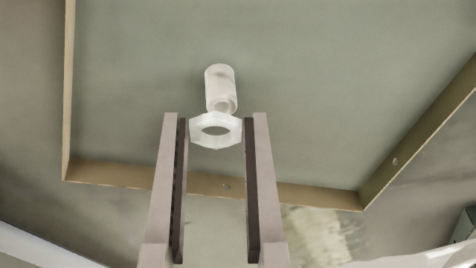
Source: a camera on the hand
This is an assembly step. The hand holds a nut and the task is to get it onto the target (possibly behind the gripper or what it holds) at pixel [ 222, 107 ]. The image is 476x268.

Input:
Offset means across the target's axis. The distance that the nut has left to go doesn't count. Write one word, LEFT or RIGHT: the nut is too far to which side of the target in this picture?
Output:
LEFT
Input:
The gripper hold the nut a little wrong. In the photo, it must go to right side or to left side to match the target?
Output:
Right side
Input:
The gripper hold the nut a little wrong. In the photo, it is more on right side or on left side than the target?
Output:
Left side
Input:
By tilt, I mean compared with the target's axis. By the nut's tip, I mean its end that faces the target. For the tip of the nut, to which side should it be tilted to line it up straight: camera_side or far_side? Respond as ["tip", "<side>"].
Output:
["tip", "far_side"]
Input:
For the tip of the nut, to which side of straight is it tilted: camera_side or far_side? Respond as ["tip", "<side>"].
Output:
["tip", "camera_side"]
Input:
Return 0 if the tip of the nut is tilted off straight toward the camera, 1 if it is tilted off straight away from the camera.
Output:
0
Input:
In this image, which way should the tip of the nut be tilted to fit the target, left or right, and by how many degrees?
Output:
Left, 4 degrees
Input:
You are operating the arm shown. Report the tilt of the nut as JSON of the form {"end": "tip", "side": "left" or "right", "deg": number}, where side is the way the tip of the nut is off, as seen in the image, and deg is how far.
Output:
{"end": "tip", "side": "right", "deg": 4}
